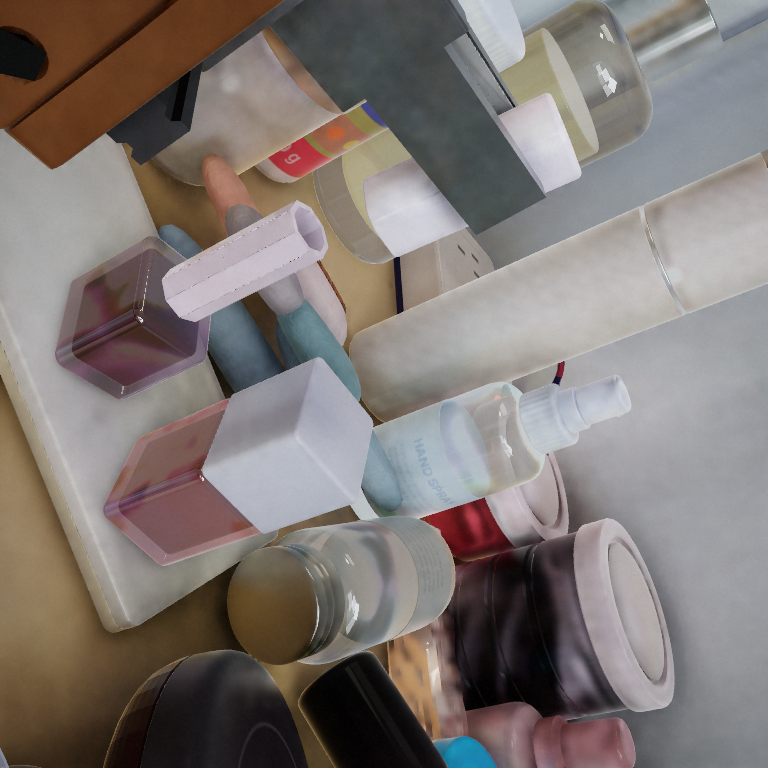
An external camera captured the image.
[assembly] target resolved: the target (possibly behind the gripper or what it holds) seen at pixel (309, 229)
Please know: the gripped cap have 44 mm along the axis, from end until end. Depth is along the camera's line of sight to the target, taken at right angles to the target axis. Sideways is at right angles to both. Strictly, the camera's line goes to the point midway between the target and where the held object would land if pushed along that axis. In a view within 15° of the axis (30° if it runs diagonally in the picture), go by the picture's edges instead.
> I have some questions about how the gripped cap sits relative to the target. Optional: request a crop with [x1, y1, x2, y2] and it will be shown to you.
[220, 60, 630, 470]
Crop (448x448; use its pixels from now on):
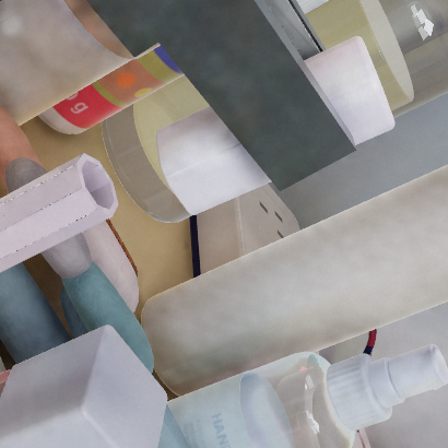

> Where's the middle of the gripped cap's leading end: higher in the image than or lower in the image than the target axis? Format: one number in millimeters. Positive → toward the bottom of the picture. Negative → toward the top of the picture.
+5.2

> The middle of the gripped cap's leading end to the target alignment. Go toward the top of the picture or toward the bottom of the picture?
Up

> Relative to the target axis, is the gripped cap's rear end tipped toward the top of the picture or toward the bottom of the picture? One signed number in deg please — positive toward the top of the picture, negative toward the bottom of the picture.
-3

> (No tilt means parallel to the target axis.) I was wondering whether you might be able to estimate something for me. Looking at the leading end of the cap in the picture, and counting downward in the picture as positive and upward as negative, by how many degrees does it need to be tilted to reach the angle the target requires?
+3°

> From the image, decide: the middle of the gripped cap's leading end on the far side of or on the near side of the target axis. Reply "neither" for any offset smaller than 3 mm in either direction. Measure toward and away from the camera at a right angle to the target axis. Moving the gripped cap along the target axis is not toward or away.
neither

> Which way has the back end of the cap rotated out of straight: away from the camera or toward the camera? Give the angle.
Away from the camera, 7°
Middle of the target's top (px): [98, 184]
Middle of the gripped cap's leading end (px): [175, 173]
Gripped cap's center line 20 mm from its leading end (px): [264, 132]
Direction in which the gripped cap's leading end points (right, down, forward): [-0.89, 0.34, 0.31]
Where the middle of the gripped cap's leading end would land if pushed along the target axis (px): [110, 206]
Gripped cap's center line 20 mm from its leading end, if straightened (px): [260, 129]
